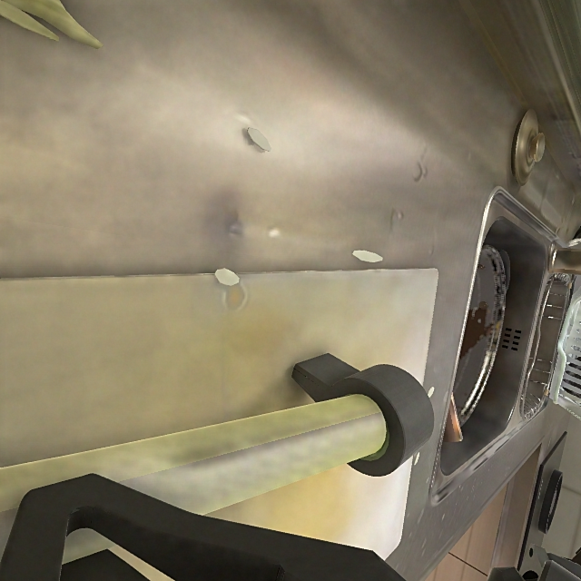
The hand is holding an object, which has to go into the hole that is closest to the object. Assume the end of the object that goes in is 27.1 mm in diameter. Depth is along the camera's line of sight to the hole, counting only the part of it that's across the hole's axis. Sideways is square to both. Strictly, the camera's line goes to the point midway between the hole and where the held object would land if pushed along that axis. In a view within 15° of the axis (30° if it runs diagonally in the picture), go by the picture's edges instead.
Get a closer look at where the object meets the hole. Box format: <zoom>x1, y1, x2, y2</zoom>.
<zoom>160, 281, 460, 581</zoom>
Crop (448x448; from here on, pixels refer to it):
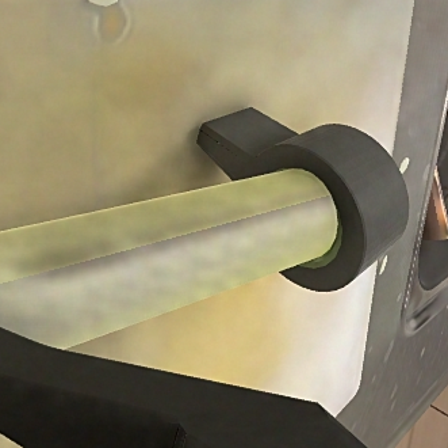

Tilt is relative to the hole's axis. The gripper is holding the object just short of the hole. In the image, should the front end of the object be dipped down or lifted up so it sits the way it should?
up

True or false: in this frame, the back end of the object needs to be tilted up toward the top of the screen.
False

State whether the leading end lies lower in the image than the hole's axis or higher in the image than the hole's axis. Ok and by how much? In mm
Higher, 0.6 mm

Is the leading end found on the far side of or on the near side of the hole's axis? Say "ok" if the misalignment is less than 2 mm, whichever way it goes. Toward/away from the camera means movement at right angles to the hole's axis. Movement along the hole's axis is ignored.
Near side

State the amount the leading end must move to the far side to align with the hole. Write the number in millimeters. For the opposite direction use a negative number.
5.1
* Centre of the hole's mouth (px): (298, 217)
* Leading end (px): (302, 212)
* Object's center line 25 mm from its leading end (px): (248, 226)
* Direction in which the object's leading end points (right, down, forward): [0.75, 0.08, 0.66]
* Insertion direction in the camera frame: [0.70, -0.09, 0.71]
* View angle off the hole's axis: 42.1°
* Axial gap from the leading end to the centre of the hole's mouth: 2.6 mm
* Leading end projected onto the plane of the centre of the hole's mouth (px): (307, 209)
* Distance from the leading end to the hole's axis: 5.2 mm
